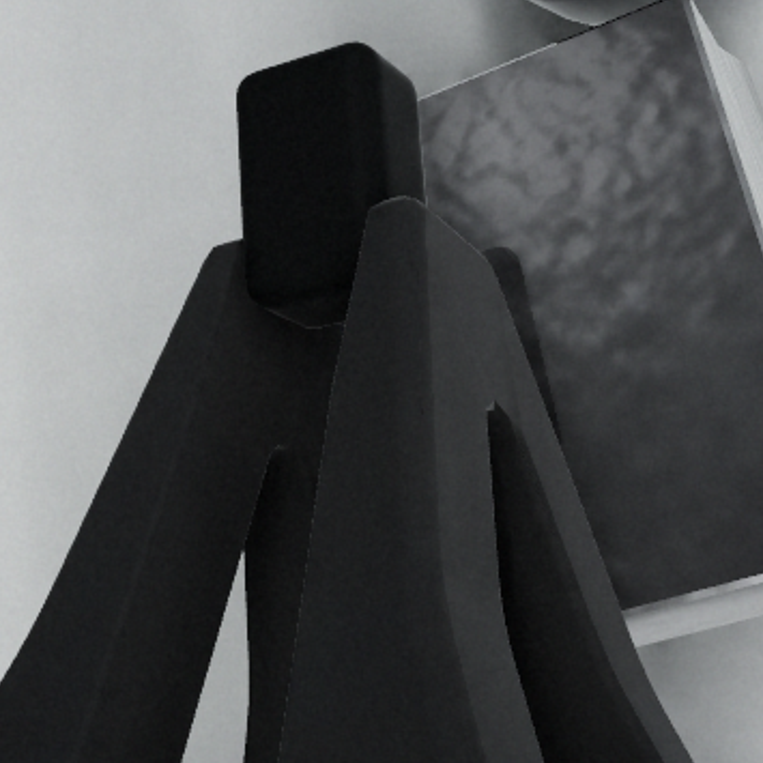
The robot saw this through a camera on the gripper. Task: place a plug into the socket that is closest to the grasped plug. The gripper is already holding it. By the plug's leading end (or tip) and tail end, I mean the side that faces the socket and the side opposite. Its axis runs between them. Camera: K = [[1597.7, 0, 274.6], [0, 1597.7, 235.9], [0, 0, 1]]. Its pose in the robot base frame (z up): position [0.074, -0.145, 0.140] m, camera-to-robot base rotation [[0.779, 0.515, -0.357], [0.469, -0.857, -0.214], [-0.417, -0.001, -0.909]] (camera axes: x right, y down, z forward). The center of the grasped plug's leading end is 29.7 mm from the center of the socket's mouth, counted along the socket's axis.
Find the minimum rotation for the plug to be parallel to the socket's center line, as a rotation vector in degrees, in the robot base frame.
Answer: [-4, -1, -1]
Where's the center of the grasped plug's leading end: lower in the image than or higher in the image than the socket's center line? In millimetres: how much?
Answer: Higher, 3.7 mm
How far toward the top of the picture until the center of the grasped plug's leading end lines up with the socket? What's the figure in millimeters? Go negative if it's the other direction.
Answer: -3.7
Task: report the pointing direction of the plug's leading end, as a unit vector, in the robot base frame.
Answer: [0.25, -0.17, -0.95]
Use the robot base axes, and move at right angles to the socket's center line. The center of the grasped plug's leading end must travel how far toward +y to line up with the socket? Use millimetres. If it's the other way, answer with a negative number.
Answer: -5.3
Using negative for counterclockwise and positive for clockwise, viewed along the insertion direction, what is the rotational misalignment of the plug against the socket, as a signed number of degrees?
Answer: +8°
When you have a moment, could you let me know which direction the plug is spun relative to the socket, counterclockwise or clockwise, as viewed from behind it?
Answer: Clockwise
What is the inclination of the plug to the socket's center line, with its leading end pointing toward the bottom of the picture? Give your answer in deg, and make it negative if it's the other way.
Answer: -4
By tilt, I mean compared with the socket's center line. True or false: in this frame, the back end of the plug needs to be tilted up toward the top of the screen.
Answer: True
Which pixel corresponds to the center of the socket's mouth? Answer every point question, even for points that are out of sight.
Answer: (465,369)
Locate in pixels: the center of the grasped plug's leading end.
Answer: (364,206)
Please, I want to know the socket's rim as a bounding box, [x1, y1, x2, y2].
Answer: [374, 239, 566, 502]
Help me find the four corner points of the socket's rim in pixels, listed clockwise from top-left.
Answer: (374,290), (514,239), (566,456), (414,502)
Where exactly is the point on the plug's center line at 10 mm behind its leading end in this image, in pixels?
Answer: (300,166)
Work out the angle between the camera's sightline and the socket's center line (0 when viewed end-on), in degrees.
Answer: 28°
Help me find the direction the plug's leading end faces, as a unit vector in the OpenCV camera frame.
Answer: [0.51, 0.28, 0.82]
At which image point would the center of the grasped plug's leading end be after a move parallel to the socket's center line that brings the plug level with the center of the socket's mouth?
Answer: (503,324)
